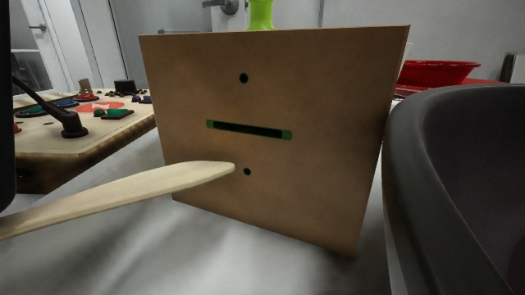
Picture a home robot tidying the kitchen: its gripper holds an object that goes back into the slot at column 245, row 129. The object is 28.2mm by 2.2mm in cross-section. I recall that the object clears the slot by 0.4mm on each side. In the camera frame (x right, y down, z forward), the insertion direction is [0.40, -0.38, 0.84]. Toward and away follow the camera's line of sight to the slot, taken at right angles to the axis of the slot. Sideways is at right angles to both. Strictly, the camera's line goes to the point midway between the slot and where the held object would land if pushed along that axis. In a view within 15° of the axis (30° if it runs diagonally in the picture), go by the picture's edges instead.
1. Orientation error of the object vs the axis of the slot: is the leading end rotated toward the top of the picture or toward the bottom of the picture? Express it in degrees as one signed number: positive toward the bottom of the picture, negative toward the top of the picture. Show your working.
Leading end at [215, 163]
50 mm back along its center line: [47, 214]
If it were straight, that would be at [76, 270]
The difference has a component of 62.1 px toward the top of the picture
At about 4.98 px/mm, that's 62.1 / 4.98 = 12.5 mm
Its back end leans asin(12.5 / 50) = 14° that way, so its leading end points toward the bottom of the picture
So: +14
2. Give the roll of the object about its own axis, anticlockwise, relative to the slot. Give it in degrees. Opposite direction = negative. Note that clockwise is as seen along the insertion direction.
+11
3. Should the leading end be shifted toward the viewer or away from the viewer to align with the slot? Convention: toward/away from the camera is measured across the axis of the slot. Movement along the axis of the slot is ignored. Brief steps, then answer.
Leading end at [215, 163], slot at [245, 129]
Gap along the axis ≈ 6.1 mm
Pushed straight in, it lands at [224, 157]
Its miss has a component of 33.8 px away from the viewer
Scale that way ≈ 1.97 px/mm
Offset = 33.8 / 1.97 = 17.2 mm
So: toward
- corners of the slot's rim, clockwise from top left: [213, 120], [282, 130], [282, 138], [213, 128]
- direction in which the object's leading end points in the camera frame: [0.50, -0.14, 0.86]
